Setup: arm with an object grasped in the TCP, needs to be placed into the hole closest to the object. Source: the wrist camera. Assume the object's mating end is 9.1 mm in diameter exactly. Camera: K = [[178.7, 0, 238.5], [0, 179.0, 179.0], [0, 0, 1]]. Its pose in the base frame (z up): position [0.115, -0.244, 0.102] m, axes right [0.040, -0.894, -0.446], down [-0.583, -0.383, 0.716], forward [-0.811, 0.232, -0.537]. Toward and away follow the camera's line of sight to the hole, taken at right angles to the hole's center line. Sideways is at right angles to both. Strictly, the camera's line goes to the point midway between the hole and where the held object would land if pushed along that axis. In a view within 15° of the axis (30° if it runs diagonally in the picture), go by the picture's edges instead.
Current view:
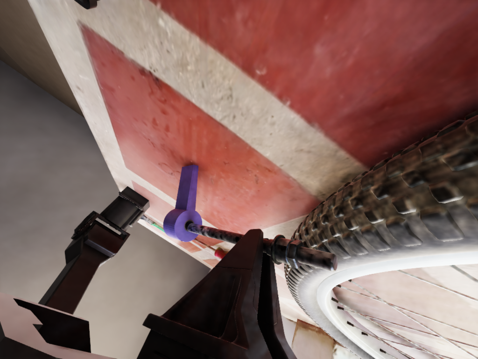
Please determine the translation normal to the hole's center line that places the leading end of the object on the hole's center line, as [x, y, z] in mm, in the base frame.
[1.6, 1.2, -0.8]

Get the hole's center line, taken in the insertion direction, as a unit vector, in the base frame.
[-0.61, 0.79, 0.00]
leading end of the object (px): [190, 227]
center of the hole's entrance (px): [189, 225]
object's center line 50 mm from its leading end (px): [221, 234]
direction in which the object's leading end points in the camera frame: [-0.73, 0.05, 0.69]
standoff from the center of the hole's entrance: 0.1 cm
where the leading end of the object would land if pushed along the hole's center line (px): [190, 227]
